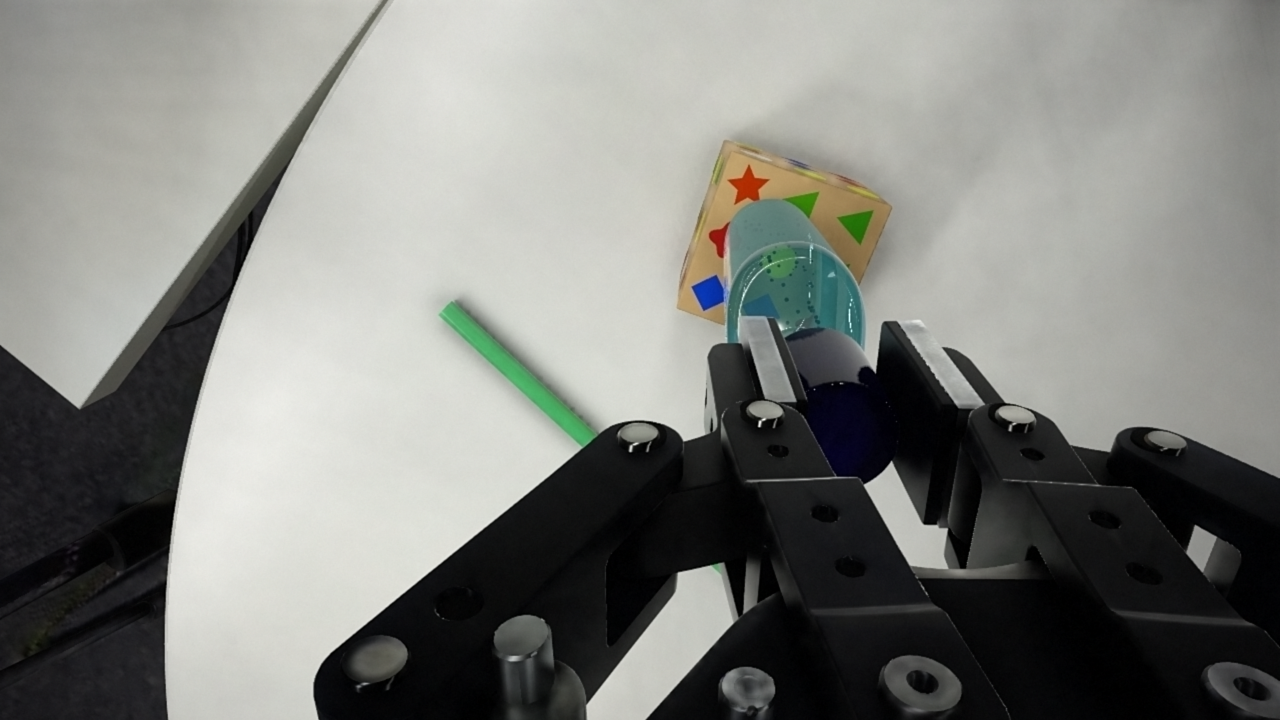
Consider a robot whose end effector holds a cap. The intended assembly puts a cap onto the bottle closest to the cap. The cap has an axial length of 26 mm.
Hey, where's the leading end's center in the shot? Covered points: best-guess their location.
[814, 376]

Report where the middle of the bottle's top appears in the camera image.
[800, 364]

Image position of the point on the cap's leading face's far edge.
[828, 421]

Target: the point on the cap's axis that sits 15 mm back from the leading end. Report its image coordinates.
[826, 410]

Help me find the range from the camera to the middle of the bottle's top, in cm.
18.8 cm

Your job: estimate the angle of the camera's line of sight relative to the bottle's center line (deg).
19

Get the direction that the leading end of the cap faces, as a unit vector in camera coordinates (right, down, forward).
[0.04, -0.42, 0.91]

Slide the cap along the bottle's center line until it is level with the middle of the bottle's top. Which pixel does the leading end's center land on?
[809, 362]

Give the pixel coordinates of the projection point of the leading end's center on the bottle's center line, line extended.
[804, 378]

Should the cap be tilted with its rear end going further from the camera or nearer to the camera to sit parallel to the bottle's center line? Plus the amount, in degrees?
7° nearer

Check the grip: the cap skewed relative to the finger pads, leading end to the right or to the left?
Right
